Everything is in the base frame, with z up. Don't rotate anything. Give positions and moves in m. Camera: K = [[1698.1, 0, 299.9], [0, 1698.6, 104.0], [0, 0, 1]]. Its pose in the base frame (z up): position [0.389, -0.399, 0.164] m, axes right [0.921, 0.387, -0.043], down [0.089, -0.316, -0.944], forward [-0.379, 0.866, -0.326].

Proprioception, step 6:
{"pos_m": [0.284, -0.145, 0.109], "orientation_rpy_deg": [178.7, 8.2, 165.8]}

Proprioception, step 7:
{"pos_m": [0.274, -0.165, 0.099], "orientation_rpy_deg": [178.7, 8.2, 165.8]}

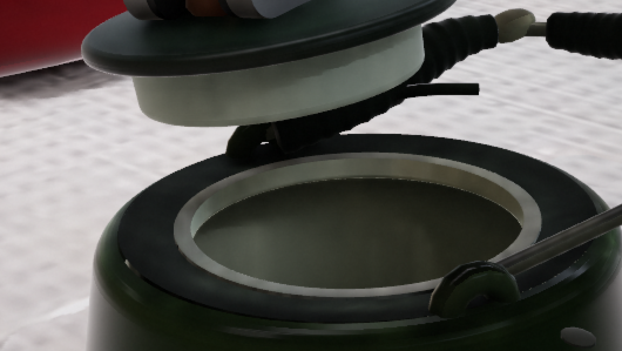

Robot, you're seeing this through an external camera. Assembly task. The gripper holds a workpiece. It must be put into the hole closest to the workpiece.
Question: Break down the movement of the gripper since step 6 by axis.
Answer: [-0.010, -0.020, -0.010]
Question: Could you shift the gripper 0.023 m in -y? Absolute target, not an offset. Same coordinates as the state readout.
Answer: [0.274, -0.188, 0.099]
